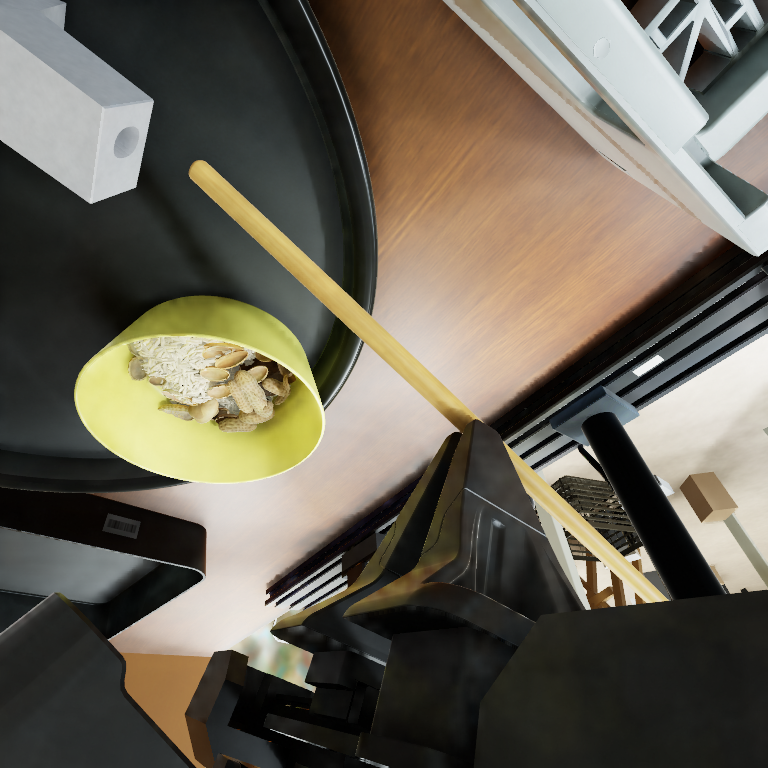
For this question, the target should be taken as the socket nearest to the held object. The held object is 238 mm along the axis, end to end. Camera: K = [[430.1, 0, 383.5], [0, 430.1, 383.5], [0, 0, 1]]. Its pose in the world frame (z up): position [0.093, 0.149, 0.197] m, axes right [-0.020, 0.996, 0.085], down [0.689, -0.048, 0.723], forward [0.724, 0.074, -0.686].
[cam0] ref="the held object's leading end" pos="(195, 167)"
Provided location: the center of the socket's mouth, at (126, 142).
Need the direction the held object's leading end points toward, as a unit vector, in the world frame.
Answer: [-0.50, -0.70, -0.52]
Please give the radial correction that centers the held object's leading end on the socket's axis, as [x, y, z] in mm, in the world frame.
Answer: [3.9, -4.2, 3.6]
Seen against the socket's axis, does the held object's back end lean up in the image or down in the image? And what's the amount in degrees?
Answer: down, 6°
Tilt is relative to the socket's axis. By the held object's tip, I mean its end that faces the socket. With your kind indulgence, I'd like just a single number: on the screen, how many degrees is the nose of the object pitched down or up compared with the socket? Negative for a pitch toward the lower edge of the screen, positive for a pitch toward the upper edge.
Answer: +6°
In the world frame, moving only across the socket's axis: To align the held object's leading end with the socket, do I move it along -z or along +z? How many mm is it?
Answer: +z, 4 mm
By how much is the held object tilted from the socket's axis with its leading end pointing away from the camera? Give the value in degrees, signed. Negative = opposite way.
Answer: 8
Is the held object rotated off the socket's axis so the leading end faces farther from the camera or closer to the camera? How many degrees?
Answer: farther, 8°
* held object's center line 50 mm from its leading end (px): (311, 276)
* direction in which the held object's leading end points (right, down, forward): [-0.73, -0.68, -0.06]
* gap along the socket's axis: 20 mm
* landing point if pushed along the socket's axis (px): (139, 124)
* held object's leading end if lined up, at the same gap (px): (183, 184)
